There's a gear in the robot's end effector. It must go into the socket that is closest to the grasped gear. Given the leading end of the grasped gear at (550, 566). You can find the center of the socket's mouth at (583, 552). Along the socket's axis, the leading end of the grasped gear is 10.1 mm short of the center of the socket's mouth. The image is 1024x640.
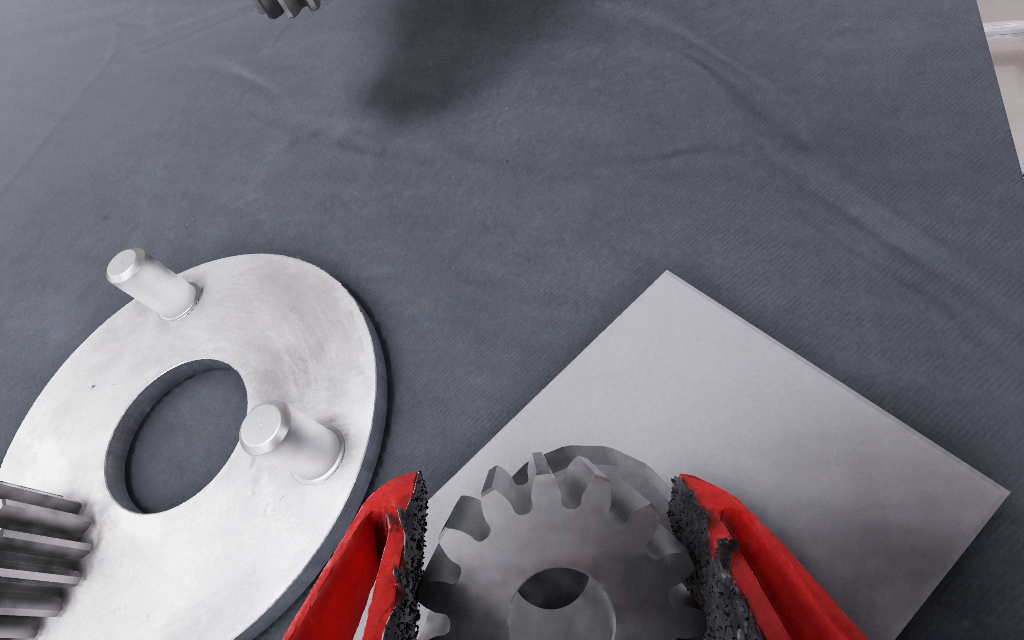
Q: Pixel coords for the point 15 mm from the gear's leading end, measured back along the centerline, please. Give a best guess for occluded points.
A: (555, 595)
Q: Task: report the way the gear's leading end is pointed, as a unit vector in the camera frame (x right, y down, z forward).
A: [0.01, 0.13, 0.99]
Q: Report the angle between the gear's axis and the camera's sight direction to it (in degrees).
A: 17
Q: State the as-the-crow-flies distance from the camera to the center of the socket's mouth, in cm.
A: 12.4 cm
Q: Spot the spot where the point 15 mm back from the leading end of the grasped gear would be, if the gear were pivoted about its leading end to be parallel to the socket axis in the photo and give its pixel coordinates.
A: (532, 555)
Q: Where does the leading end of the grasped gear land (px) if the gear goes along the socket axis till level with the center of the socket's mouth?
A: (559, 572)
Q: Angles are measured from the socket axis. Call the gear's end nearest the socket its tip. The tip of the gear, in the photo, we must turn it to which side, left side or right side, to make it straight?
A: right
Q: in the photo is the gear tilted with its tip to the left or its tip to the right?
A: left
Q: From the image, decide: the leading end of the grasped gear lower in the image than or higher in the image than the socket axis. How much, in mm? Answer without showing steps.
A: 4 mm lower
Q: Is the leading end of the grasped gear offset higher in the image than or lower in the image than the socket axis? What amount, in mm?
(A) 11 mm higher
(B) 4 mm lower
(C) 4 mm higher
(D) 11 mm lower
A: B
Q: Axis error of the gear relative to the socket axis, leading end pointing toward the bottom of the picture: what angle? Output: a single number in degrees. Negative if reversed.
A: -23
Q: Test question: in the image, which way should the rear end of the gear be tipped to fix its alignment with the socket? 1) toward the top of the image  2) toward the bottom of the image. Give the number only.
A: 1
